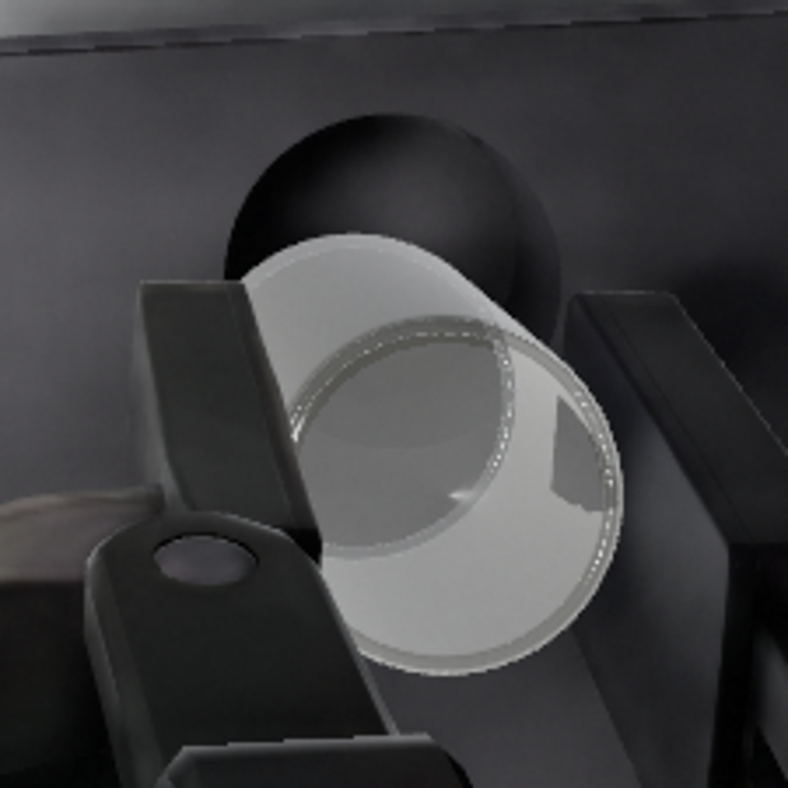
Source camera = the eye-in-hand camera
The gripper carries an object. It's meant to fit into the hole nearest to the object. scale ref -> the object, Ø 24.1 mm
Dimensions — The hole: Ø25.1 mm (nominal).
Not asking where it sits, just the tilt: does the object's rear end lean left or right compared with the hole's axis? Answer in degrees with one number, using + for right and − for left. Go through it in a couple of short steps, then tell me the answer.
Leading end at (353, 396)
30 mm back along its center line: (432, 482)
If it were straight, that would be at (402, 485)
The difference has a component of 30.3 px right
At about 16.19 px/mm, that's 30.3 / 16.19 = 1.9 mm
Its rear end leans asin(1.9 / 30) = 4° that way, so its leading end points left
=> 4
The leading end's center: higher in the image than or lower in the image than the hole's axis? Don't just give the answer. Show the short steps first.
Leading end at (353, 396), hole at (392, 281)
Gap along the axis ≈ 2.1 mm
Pushed straight in, it lands at (351, 391)
Its miss has a component of 110.2 px toward the bottom of the picture
Scale that way ≈ 13.35 px/mm
Offset = 110.2 / 13.35 = 8.3 mm
=> Lower
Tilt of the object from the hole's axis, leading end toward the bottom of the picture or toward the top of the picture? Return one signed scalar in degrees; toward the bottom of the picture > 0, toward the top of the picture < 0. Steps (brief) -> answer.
Leading end at (353, 396)
30 mm back along its center line: (432, 482)
If it were straight, that would be at (402, 485)
The difference has a component of 2.9 px toward the top of the picture
At about 16.1 px/mm, that's 2.9 / 16.1 = 0.2 mm
Its rear end leans asin(0.2 / 30) = 0° that way
=> 0
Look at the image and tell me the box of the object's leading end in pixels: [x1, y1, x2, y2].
[192, 234, 514, 558]
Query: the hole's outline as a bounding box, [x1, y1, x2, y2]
[224, 114, 561, 448]
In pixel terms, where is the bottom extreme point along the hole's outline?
(392, 449)
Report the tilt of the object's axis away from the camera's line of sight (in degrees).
14
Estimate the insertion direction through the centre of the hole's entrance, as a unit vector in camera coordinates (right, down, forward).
[0.06, 0.02, 1.00]
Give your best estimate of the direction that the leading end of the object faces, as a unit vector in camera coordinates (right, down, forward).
[0.00, 0.02, 1.00]
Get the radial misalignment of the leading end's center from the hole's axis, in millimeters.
8.8
